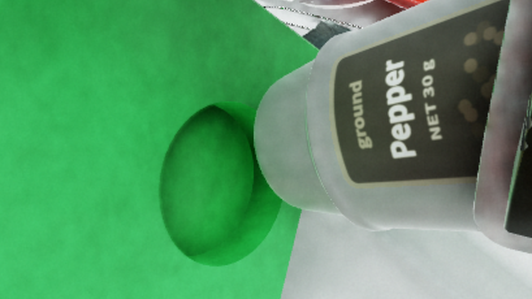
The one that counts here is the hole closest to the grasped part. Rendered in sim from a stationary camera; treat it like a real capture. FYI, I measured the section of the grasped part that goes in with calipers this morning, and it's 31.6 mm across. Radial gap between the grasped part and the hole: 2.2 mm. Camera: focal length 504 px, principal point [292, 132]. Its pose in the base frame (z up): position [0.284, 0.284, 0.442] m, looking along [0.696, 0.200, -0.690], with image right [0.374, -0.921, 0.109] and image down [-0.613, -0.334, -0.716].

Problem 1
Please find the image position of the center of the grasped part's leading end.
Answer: [289, 144]
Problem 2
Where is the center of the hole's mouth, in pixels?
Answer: [229, 183]
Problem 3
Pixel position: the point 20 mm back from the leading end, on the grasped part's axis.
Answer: [367, 130]
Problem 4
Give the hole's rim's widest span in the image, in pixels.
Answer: 166
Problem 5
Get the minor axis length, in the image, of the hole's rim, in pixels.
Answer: 124
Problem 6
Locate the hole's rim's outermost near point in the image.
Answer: [159, 179]
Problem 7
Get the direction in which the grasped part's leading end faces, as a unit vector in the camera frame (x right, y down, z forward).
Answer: [-0.77, 0.15, 0.62]
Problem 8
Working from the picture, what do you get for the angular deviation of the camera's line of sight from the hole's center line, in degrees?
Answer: 42
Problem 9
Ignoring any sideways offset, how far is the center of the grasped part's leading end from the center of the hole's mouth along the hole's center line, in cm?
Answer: 0.95 cm
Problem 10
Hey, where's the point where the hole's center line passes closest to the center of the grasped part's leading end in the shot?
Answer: [259, 187]
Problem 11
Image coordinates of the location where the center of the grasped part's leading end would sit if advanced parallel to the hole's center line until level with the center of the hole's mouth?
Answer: [259, 142]
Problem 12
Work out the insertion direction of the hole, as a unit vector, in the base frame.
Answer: [0.20, 0.83, -0.52]
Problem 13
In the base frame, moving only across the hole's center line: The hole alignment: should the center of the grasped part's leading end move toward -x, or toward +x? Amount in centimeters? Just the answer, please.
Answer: 1.22 cm -x
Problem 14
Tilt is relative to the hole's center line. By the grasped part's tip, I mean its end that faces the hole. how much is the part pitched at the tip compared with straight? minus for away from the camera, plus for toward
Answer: +2°
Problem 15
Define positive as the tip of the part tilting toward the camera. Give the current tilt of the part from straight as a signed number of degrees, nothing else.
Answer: 2
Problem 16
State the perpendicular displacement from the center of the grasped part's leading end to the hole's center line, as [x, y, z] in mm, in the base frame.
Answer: [-12.2, 1.3, -2.5]
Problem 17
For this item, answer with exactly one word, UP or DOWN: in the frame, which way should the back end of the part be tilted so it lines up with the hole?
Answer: DOWN
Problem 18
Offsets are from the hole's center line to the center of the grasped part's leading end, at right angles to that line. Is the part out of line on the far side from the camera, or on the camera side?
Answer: On the far side from the camera, 7.8 mm.
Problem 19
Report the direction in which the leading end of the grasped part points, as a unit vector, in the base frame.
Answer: [0.05, 0.78, -0.62]
